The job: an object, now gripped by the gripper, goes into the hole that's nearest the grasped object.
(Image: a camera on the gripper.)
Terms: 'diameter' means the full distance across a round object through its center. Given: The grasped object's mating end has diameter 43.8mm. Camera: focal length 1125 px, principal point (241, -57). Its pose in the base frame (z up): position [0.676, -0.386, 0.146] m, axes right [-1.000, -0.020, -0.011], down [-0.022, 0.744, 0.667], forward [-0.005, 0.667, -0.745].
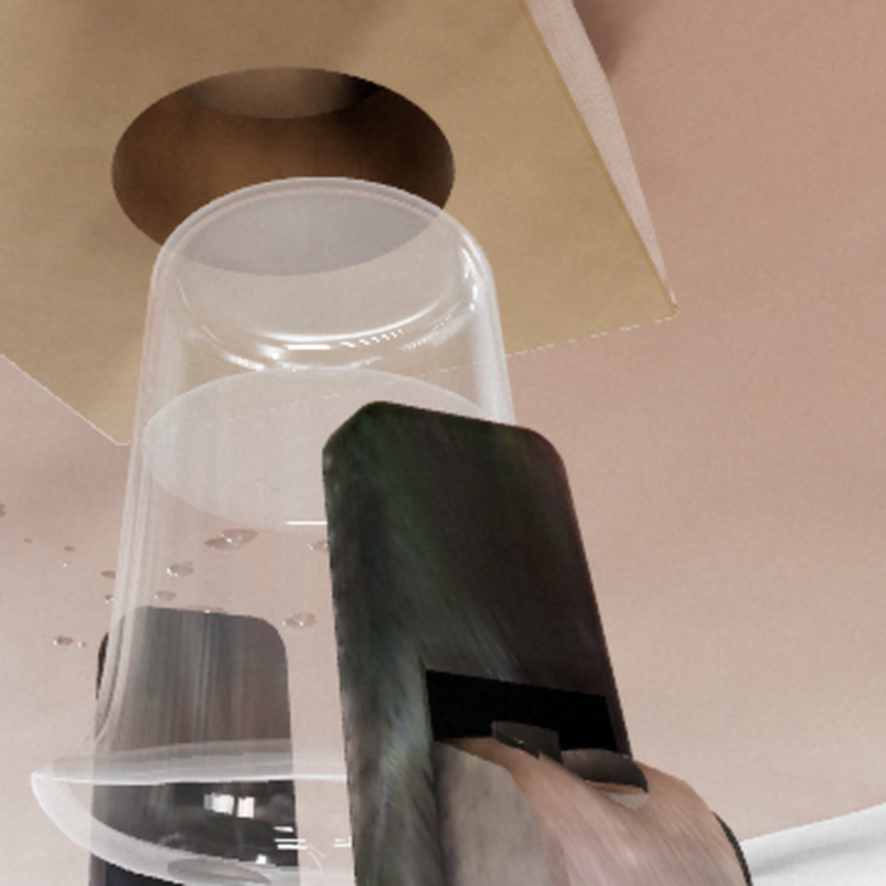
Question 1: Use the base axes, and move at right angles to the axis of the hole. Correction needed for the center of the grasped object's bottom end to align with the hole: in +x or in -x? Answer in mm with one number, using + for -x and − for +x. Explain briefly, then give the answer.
Move right ≈ -4.9 mm, along [-1.00, -0.07, 0.00]
Move away from the camera ≈ 0.6 mm, along [-0.07, 1.00, 0.00]
x: -4.9 × -1.0 + 0.6 × -0.07 = 4.9 mm
=> -4.9
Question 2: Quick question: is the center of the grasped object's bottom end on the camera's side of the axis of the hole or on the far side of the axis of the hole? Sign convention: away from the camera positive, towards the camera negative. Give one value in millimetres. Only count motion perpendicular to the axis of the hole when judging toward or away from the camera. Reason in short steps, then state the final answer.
Leading end at (321, 263), hole at (282, 181)
Gap along the axis ≈ 13.6 mm
Pushed straight in, it lands at (317, 178)
Its miss has a component of 2.5 px towards the camera
Scale that way ≈ 4.31 px/mm
Offset = 2.5 / 4.31 = 0.6 mm
=> -0.6
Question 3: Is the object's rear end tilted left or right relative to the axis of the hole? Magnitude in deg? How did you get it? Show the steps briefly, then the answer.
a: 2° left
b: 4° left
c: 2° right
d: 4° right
Leading end at (321, 263)
50 mm back along its center line: (325, 710)
If it were straight, that would be at (342, 713)
The difference has a component of 17.0 px left
At about 10.26 px/mm, that's 17.0 / 10.26 = 1.7 mm
Its rear end leans asin(1.7 / 50) = 2° that way, so its leading end points right
=> a
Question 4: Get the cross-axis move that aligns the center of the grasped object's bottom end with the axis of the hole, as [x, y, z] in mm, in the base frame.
[4.8, 1.0, 0.0]
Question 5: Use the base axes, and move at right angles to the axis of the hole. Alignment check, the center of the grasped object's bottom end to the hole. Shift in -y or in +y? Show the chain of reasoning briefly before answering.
Move right ≈ -4.9 mm, along [-1.00, -0.07, 0.00]
Move away from the camera ≈ 0.6 mm, along [-0.07, 1.00, 0.00]
y: -4.9 × -0.07 + 0.6 × 1.0 = 0.9 mm
=> +y
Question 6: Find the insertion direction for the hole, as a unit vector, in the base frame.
[0.00, 0.00, -1.00]
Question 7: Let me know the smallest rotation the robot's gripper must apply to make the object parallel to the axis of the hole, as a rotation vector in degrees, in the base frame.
[-1, -2, 0]
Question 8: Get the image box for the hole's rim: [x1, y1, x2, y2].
[111, 67, 453, 275]
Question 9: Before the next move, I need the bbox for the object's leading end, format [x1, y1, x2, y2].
[167, 167, 478, 344]
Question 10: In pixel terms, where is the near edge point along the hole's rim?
(276, 67)
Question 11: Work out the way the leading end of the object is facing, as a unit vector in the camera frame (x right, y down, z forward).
[0.05, -0.66, 0.75]
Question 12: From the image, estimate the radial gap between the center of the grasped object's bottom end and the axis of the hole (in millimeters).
4.9 mm
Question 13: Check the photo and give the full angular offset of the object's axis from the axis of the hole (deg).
2°
